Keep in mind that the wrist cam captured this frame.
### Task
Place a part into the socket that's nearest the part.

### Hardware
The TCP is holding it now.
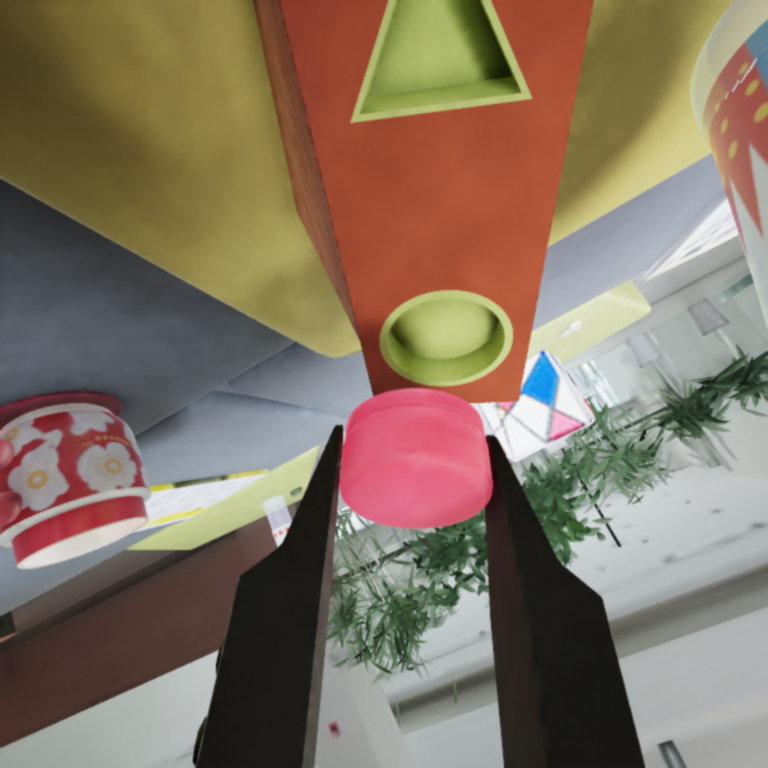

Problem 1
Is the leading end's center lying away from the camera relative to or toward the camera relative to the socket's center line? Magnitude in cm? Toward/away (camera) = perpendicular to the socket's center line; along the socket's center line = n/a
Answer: 0.8 cm toward
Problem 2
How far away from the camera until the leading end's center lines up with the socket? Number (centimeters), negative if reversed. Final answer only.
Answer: 0.8
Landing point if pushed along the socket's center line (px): (414, 325)
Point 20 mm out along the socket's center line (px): (448, 395)
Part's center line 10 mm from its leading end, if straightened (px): (414, 469)
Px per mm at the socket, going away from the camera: 2.4
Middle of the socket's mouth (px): (445, 344)
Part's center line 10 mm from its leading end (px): (414, 468)
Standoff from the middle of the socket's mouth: 3.7 cm
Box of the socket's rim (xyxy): [387, 297, 504, 381]
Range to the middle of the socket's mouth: 12.8 cm
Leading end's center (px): (414, 430)
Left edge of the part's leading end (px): (347, 433)
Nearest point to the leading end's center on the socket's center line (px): (451, 448)
